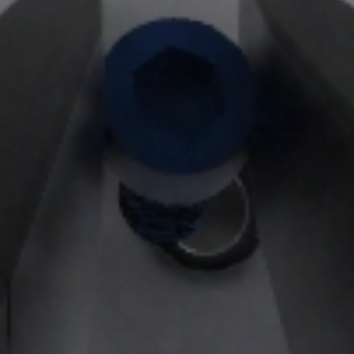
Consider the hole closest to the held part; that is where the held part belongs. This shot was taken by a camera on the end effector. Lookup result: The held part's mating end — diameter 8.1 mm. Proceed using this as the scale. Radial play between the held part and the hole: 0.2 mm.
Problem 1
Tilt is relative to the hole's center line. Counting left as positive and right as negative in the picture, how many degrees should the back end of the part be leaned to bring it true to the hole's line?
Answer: 4°
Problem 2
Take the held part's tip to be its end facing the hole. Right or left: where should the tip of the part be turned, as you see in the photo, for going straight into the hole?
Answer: right
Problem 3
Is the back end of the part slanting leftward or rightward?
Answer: It slants rightward.
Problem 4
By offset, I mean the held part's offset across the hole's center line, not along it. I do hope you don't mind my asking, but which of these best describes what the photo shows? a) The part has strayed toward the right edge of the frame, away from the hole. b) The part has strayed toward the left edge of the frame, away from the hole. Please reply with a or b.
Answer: b
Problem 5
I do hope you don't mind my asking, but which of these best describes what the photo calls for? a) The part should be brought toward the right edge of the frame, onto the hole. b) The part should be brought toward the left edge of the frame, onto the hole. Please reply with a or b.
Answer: a
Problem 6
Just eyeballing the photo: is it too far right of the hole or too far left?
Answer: It's too far left.
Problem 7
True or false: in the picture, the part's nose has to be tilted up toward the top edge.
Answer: True
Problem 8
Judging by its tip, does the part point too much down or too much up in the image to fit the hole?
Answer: down
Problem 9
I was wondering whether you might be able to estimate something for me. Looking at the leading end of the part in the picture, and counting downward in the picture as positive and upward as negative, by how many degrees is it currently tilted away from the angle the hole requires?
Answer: +17°
